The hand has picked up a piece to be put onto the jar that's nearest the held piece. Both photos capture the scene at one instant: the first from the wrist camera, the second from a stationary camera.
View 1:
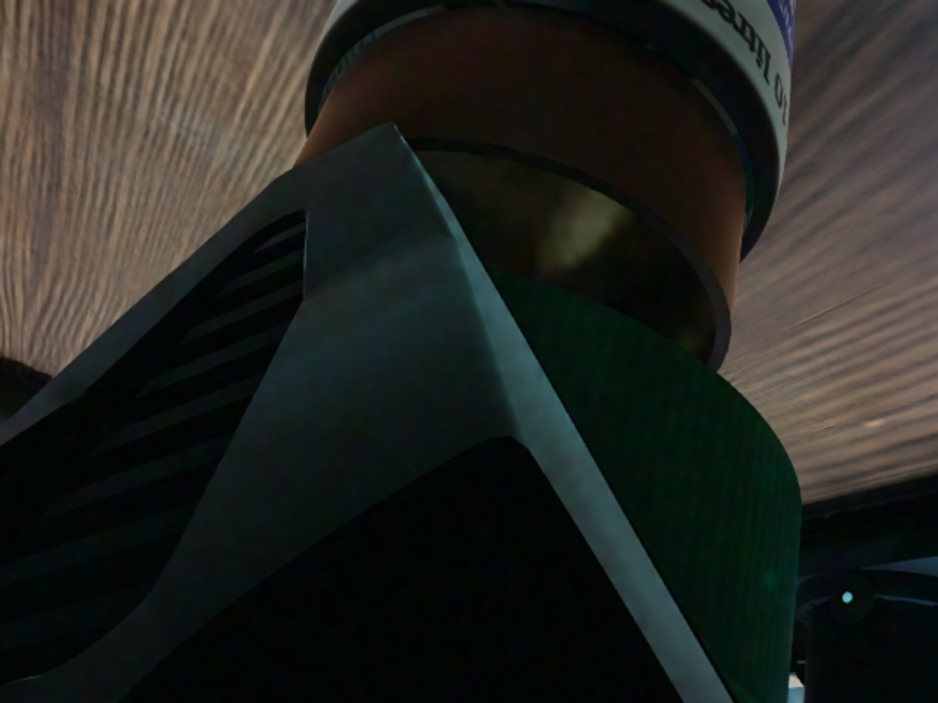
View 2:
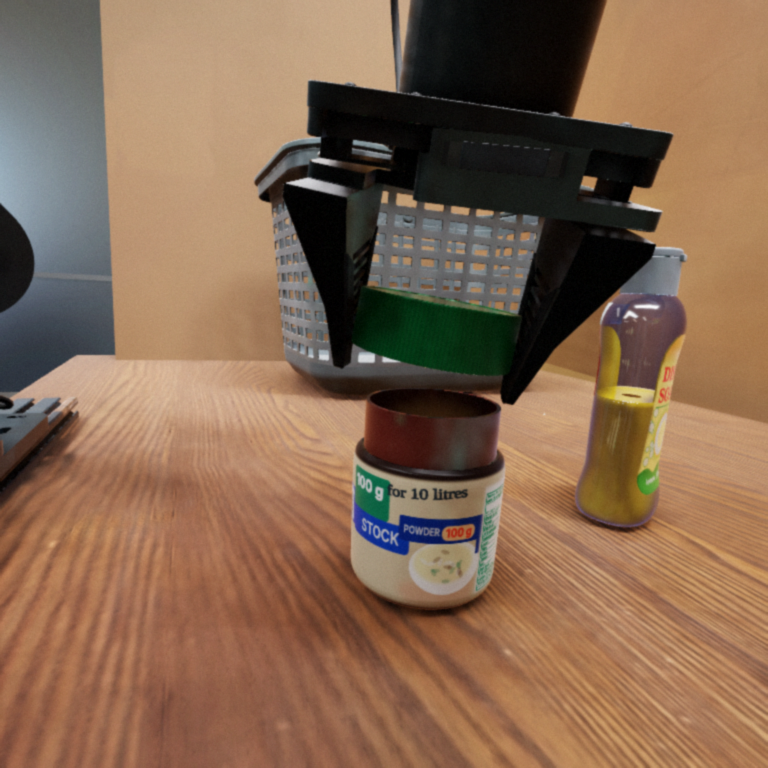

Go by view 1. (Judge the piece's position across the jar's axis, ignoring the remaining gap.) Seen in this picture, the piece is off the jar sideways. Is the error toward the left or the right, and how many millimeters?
Toward the right, 4.3 mm
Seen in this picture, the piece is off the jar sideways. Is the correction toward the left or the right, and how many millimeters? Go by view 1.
Toward the left, 4.3 mm
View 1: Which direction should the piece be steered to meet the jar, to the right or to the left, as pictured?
It should be steered to the left.
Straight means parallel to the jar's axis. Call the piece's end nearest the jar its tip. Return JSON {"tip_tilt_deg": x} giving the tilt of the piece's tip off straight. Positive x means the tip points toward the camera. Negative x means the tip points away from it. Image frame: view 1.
{"tip_tilt_deg": -7}
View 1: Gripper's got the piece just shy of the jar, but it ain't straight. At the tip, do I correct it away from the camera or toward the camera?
Toward
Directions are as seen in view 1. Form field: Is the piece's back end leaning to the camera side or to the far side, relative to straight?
The back end leans 7° to the camera side.
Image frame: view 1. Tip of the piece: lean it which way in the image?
Left
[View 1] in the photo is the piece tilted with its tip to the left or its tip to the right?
right
